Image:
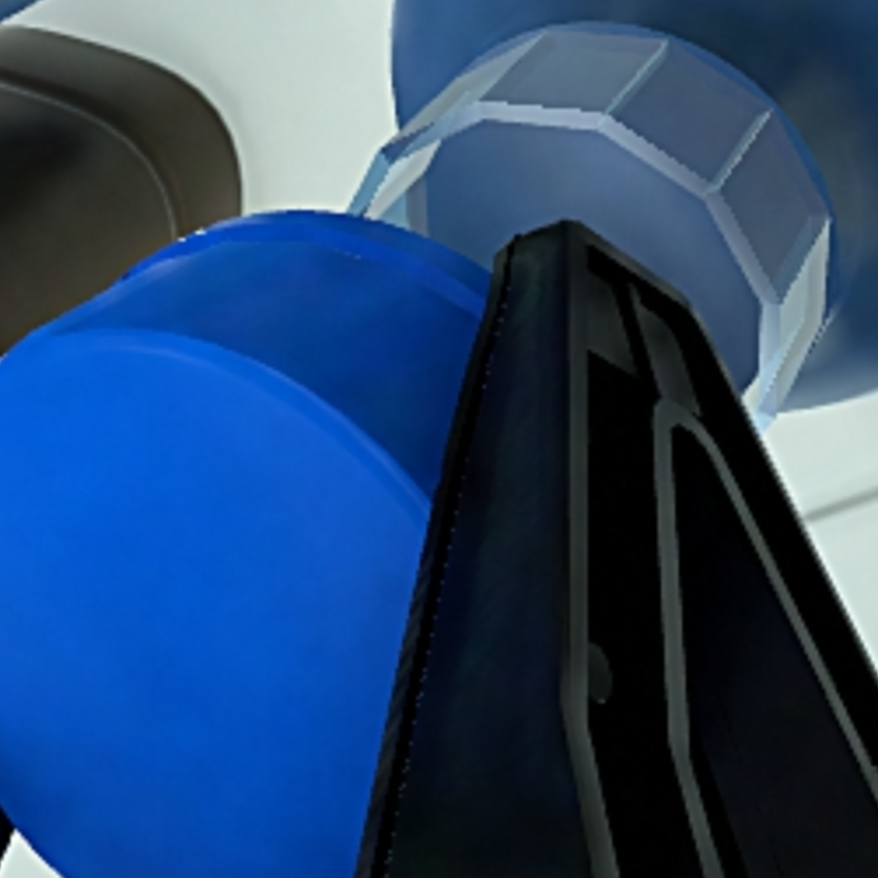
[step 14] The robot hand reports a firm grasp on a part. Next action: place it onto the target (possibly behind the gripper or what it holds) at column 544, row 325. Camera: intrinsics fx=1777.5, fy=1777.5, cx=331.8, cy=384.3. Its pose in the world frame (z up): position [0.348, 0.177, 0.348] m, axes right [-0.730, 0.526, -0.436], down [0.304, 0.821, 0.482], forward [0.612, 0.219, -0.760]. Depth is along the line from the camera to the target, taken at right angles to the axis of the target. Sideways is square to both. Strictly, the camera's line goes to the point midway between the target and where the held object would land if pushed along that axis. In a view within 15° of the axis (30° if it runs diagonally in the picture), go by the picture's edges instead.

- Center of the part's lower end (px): (345, 538)
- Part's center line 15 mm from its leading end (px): (221, 646)
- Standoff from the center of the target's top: 29.7 mm
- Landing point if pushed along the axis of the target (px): (512, 326)
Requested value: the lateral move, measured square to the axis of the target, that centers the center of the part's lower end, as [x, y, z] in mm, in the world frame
[-2.5, 0.9, 0.0]
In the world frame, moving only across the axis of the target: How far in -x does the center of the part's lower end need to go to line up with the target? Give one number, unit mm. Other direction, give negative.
+2.5
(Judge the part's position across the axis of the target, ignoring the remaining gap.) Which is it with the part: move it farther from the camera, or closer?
Move it closer to the camera, 1.9 mm.
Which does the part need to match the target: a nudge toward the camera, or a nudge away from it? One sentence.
It needs a nudge toward the camera.
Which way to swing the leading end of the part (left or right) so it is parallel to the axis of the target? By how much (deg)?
Left, 7°
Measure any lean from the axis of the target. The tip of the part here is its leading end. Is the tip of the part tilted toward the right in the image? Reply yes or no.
yes
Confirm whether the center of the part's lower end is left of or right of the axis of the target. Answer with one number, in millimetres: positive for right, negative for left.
-1.9
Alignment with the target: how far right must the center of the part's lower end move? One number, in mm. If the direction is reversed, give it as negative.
+1.9
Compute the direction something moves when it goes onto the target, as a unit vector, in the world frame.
[0.00, 0.00, -1.00]
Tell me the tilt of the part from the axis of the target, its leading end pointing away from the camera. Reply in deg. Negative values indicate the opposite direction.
+6
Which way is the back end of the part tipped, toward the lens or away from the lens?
Toward the lens
